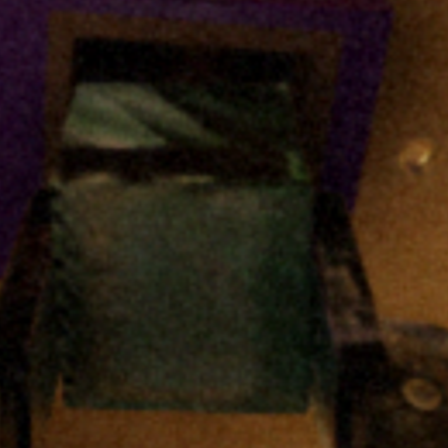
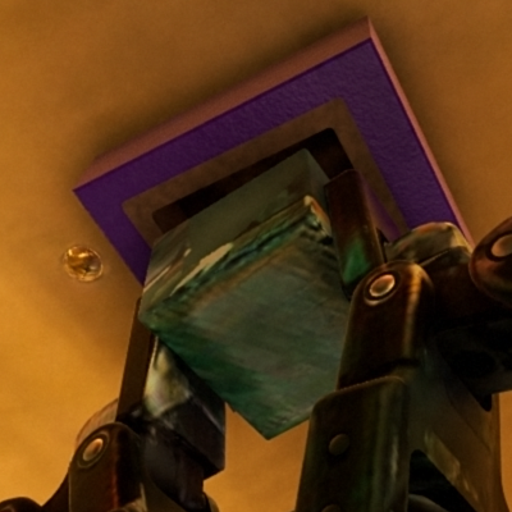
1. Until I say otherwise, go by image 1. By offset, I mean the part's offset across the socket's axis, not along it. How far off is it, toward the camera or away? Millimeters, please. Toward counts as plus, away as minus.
-3 mm
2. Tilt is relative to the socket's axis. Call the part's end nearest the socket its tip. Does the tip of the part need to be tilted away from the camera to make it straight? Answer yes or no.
no
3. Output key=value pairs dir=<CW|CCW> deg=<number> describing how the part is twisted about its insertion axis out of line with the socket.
dir=CCW deg=6
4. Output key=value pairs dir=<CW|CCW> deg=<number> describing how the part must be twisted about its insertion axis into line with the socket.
dir=CW deg=6
